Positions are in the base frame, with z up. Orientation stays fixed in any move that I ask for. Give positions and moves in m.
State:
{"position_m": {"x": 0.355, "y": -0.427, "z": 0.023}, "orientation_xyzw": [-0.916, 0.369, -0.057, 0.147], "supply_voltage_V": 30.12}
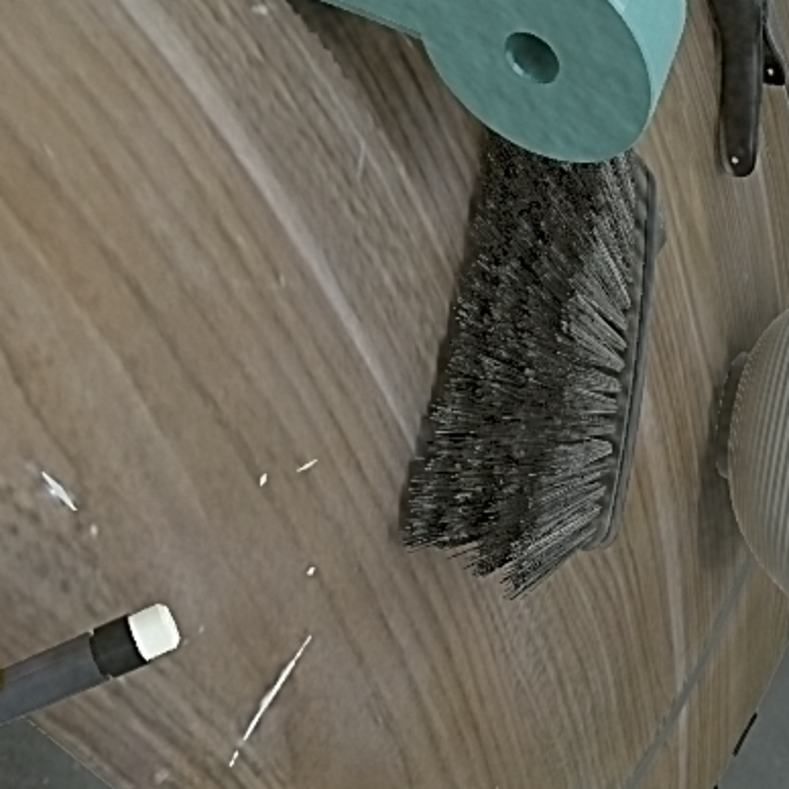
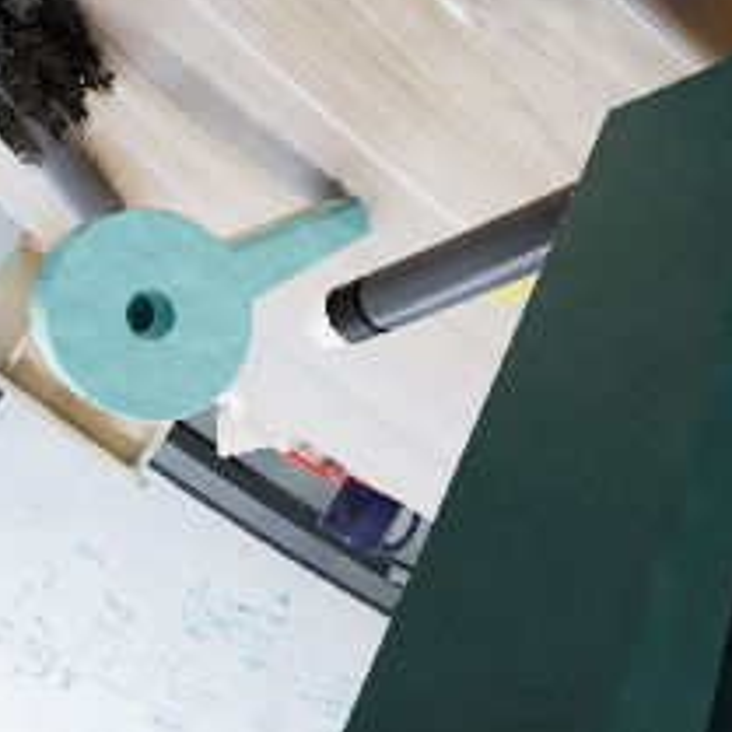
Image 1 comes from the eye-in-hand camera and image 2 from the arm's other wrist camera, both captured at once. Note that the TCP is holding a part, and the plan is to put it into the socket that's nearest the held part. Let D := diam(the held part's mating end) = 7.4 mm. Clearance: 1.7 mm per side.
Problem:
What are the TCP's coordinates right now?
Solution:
{"x": 0.355, "y": -0.427, "z": 0.023}

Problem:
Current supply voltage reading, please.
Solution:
30.12 V
